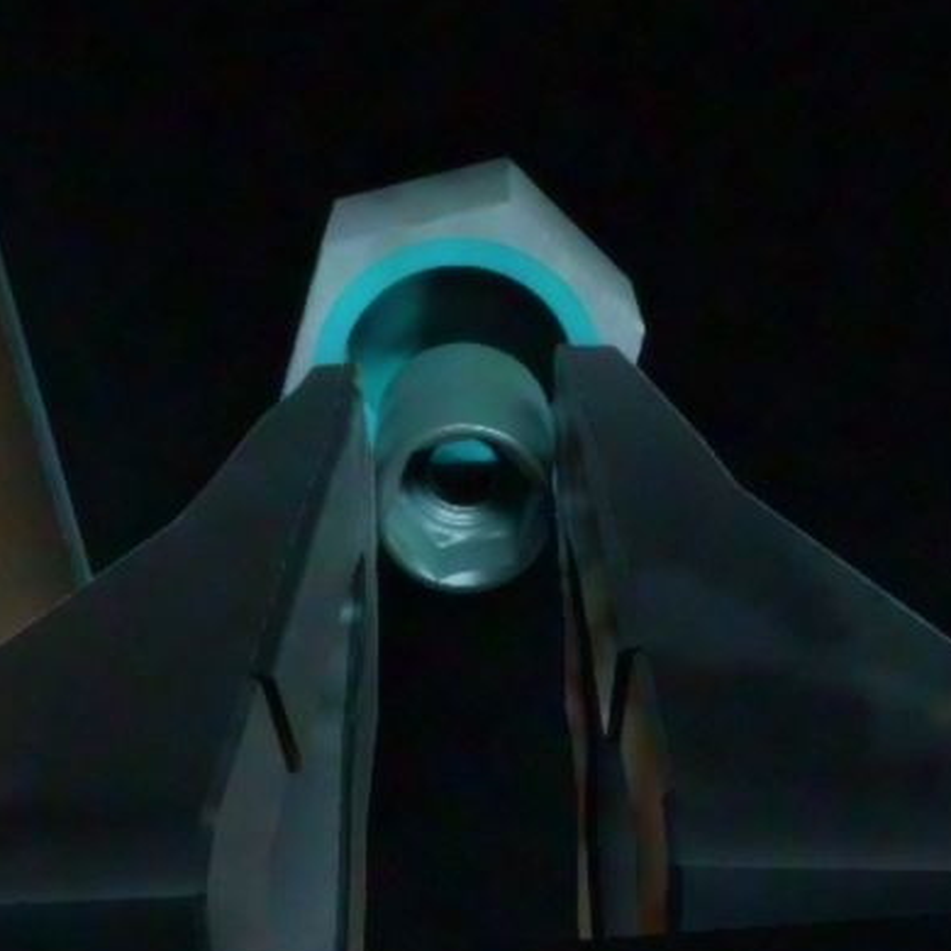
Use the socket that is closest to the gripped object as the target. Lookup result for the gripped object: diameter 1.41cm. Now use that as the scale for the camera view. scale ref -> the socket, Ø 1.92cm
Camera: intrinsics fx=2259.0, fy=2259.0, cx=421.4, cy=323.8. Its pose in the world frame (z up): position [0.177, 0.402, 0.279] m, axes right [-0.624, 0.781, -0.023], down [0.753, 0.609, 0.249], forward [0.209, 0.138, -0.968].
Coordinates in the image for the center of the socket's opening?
x=458, y=380
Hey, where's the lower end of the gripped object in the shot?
x=463, y=424
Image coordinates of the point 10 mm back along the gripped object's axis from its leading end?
x=463, y=468
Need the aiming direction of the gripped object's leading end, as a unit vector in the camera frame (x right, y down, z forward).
[0.02, -0.29, 0.96]
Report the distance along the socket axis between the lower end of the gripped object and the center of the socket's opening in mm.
1 mm
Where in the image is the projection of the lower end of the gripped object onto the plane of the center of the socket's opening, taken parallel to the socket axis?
x=463, y=419
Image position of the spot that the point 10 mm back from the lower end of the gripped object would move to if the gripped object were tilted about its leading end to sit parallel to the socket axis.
x=462, y=462
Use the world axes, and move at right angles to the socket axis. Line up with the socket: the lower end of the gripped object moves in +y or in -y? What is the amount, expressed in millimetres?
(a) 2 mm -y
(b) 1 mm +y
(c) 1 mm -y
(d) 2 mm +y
a
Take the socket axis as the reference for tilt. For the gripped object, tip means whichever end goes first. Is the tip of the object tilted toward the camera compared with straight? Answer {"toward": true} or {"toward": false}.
{"toward": true}
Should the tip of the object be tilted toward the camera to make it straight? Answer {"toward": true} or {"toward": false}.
{"toward": false}
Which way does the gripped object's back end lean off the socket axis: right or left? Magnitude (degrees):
1° right
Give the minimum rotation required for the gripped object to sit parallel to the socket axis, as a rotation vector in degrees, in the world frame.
[2, -2, 0]
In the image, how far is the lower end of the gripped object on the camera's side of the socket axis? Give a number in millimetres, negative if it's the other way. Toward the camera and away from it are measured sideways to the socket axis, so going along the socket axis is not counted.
-3
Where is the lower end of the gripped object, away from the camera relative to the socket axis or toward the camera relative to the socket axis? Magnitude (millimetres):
3 mm away
